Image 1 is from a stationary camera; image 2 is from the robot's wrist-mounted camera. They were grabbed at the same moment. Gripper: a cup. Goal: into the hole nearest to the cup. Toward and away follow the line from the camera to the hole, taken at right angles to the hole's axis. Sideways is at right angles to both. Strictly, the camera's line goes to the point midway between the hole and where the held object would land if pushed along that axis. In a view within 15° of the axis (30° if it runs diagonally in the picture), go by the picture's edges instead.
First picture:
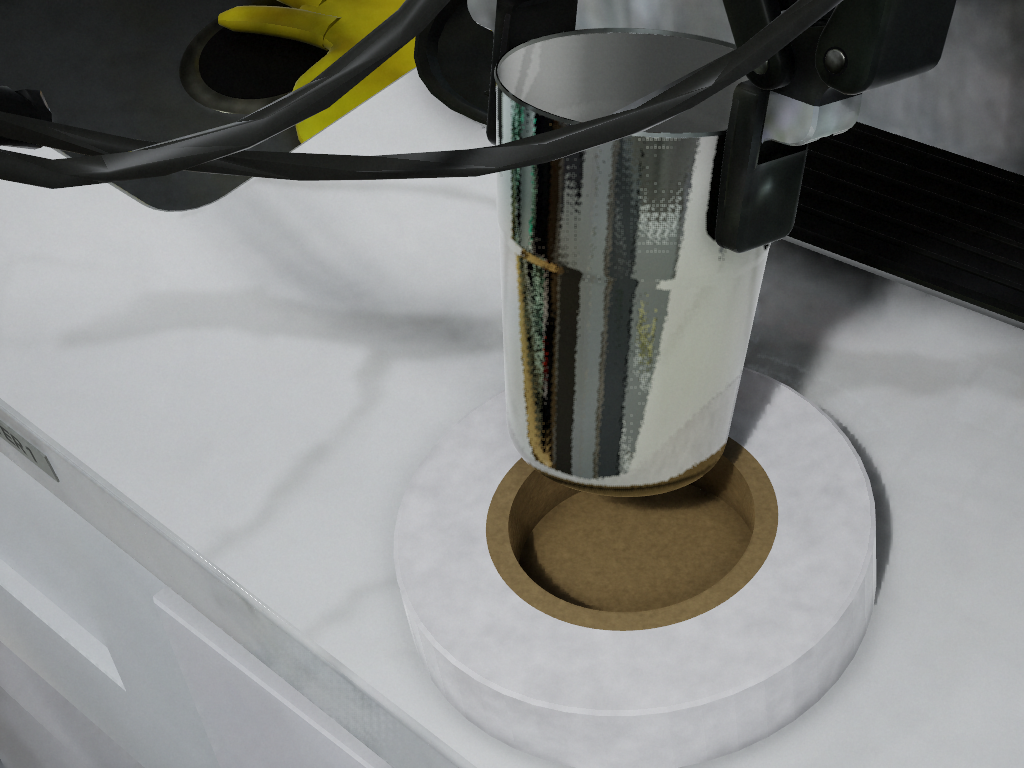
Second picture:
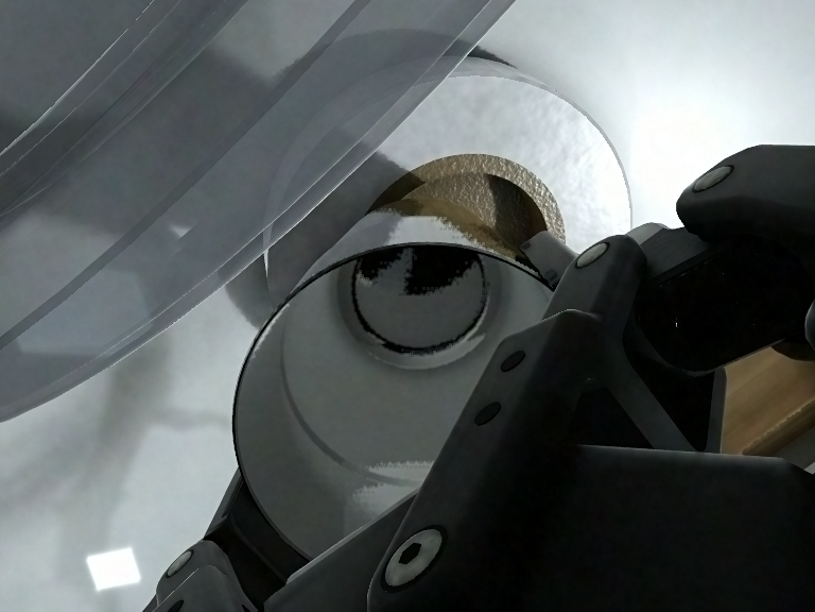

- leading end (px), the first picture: (614, 449)
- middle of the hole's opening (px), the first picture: (630, 517)
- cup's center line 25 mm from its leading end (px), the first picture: (621, 362)
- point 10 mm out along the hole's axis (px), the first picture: (626, 489)
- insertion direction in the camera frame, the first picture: [0.13, 0.71, 0.69]
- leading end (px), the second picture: (419, 284)
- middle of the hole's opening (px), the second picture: (459, 265)
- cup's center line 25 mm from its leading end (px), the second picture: (420, 310)
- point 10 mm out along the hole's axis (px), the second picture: (468, 279)
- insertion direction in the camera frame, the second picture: [-0.23, -0.48, 0.85]
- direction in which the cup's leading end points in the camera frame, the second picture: [0.00, -0.30, 0.95]
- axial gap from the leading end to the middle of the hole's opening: 8.9 mm
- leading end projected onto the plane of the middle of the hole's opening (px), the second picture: (412, 271)
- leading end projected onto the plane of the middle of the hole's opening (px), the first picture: (618, 474)
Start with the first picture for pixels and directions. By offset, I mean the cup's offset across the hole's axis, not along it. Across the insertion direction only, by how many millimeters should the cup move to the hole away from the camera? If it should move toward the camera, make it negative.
-15.0 mm
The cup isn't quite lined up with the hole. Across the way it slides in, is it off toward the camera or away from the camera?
away
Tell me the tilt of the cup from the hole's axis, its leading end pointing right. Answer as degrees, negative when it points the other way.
-11
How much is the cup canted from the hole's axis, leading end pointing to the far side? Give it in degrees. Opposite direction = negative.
-14
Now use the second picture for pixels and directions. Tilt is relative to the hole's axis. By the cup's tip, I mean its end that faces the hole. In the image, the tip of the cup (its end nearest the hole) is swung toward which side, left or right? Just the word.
right
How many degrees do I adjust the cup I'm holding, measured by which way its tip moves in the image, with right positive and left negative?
-6°
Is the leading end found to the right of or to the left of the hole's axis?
left
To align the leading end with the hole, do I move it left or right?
right
